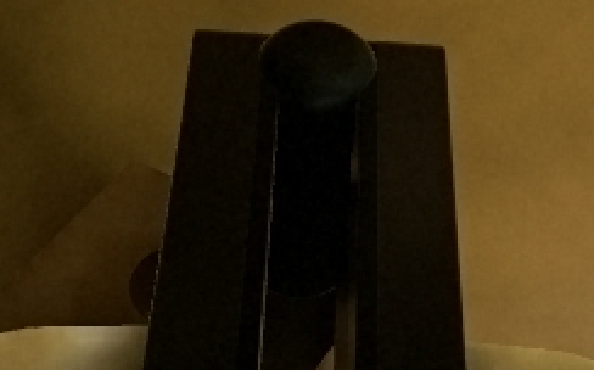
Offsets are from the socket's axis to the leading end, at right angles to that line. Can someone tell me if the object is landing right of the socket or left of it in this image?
It's landing right of it.
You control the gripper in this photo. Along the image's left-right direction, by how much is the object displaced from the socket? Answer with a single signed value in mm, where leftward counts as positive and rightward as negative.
-8.9 mm
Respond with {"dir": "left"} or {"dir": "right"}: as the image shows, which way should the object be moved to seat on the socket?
{"dir": "left"}
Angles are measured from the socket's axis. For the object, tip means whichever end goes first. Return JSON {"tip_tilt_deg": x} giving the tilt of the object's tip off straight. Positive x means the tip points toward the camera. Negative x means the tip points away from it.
{"tip_tilt_deg": -2.5}
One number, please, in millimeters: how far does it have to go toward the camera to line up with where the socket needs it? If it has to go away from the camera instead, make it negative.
+1.5 mm
